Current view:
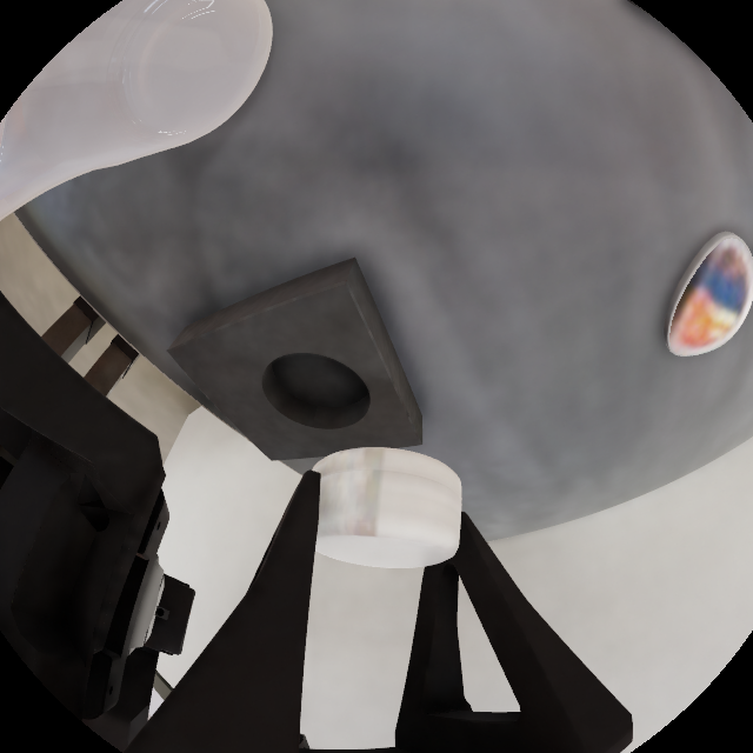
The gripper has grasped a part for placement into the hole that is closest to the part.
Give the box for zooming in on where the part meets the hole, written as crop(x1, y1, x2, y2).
crop(250, 250, 650, 650)
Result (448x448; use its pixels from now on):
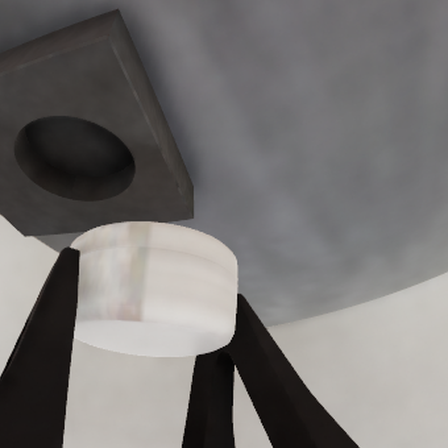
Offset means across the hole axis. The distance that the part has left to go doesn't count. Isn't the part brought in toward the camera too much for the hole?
Yes
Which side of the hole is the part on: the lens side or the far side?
the lens side
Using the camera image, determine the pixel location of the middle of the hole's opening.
[73, 163]
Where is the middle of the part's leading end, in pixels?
[152, 263]
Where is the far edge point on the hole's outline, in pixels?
[71, 199]
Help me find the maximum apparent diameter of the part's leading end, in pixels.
167 px
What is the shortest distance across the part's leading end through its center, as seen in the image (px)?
74 px
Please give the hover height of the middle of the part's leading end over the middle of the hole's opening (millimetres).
38.0 mm
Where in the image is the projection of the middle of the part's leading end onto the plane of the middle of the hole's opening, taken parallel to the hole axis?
[160, 154]
